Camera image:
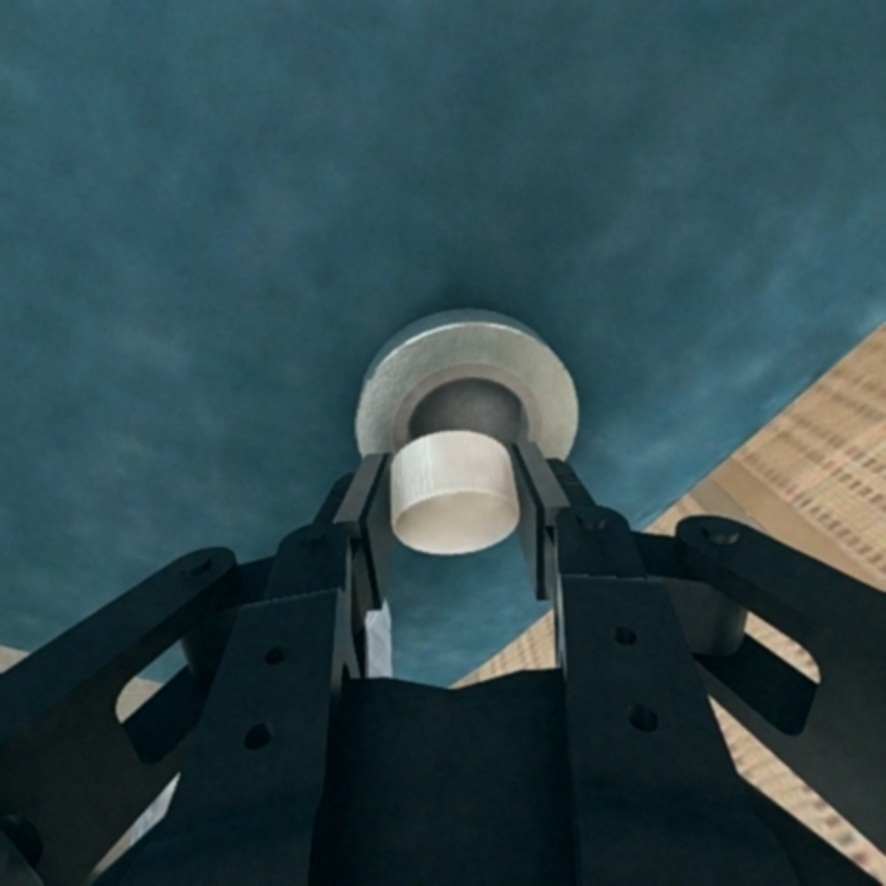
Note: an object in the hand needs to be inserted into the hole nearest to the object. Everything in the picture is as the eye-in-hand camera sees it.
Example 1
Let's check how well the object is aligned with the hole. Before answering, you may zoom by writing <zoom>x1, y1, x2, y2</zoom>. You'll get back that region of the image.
<zoom>330, 290, 600, 560</zoom>
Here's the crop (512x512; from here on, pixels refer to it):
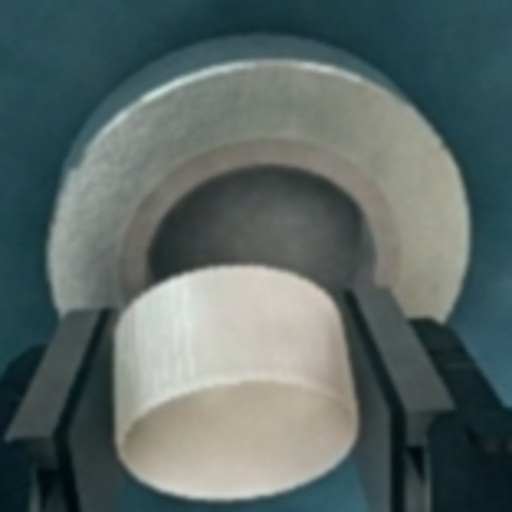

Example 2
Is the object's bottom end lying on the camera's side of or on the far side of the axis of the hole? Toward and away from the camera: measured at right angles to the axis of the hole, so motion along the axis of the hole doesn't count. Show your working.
Leading end at (227, 339), hole at (261, 272)
Gap along the axis ≈ 13.7 mm
Pushed straight in, it lands at (219, 289)
Its miss has a component of 8.6 px away from the camera
Scale that way ≈ 5.42 px/mm
Offset = 8.6 / 5.42 = 1.6 mm
Answer: Far side

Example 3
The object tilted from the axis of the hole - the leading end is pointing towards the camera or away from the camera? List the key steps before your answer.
Leading end at (227, 339)
10 mm back along its center line: (234, 399)
If it were straight, that would be at (233, 383)
The difference has a component of 18.0 px away from the camera
At about 5.81 px/mm, that's 18.0 / 5.81 = 3.1 mm
Its rear end leans asin(3.1 / 10) = 18° that way, so its leading end points towards the camera
Answer: Towards

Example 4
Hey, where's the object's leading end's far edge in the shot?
(242, 398)

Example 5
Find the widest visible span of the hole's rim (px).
233 px

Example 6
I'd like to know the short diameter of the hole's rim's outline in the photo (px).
198 px

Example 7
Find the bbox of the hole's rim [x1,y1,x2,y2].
[145, 164, 375, 365]

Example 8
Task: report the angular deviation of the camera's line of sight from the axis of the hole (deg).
32 deg

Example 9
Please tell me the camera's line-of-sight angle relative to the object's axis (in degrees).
54 deg

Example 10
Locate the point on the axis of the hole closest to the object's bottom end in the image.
(273, 321)
